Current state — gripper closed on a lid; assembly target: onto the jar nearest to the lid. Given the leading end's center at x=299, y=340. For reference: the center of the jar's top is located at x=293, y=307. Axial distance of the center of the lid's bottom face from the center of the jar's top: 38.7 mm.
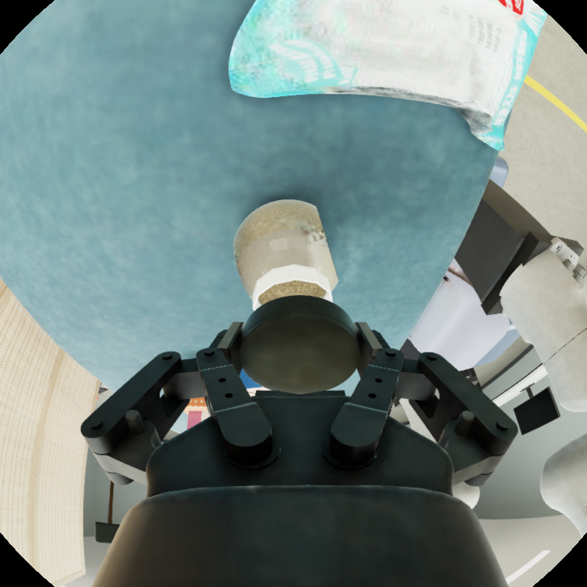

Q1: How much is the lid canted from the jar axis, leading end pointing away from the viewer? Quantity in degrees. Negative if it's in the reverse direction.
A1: +13
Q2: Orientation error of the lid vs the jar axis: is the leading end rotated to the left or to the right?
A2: Right
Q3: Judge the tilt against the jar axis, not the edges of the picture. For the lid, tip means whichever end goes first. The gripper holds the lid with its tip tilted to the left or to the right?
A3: The tip is tilted to the right.
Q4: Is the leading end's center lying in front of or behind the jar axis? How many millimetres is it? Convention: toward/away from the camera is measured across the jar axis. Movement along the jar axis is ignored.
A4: In front, 17.9 mm
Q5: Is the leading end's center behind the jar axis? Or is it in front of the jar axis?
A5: In front
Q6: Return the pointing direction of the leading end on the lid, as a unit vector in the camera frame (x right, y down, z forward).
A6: [0.02, -0.58, 0.81]
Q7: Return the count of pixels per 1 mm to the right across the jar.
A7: 1.4
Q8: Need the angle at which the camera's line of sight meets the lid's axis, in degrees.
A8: 46°
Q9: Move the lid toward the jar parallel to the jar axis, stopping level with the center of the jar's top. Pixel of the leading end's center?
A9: x=293, y=290
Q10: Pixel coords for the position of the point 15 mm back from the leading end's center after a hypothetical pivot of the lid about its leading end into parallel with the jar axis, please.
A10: x=302, y=363
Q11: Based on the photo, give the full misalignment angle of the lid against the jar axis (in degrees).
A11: 14°
